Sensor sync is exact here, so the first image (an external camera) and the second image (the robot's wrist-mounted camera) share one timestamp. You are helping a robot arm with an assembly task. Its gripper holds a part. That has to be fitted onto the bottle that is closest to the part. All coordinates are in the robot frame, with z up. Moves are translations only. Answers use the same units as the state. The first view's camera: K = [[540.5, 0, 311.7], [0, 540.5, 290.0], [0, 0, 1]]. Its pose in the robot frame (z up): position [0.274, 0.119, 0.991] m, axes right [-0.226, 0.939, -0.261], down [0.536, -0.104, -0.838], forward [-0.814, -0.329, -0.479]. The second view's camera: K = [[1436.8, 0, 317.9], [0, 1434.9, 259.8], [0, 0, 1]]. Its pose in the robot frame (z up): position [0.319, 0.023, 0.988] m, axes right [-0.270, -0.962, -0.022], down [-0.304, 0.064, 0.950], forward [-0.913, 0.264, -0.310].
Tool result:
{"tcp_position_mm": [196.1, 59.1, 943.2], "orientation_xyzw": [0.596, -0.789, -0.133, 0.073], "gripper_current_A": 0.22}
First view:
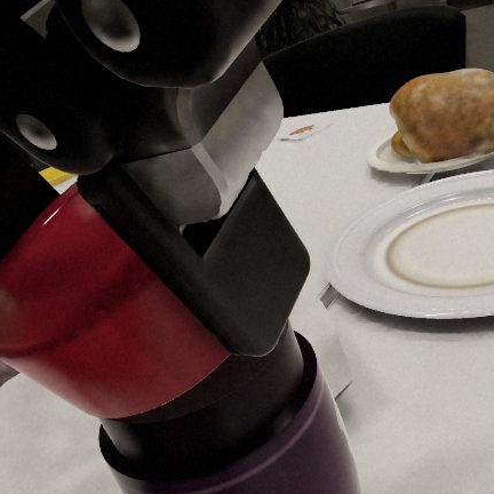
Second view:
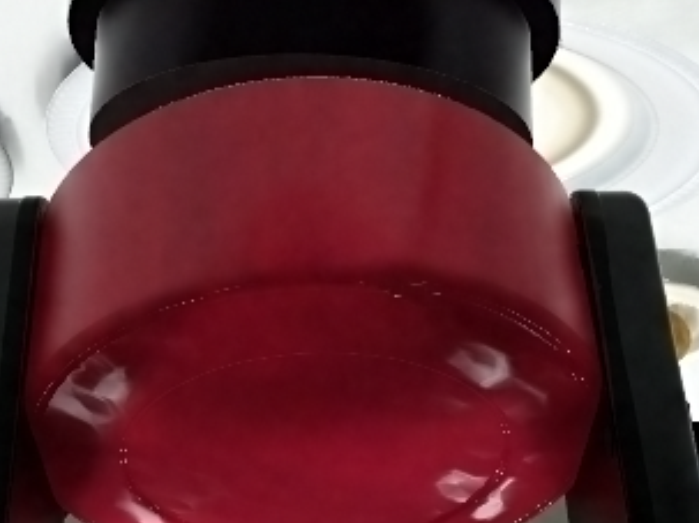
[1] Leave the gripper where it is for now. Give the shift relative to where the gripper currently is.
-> [0.0, 0.0, 0.0]
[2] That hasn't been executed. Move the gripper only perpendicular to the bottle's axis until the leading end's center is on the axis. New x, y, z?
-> [196.4, 59.1, 943.2]
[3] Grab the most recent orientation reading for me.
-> [0.596, -0.789, -0.133, 0.073]
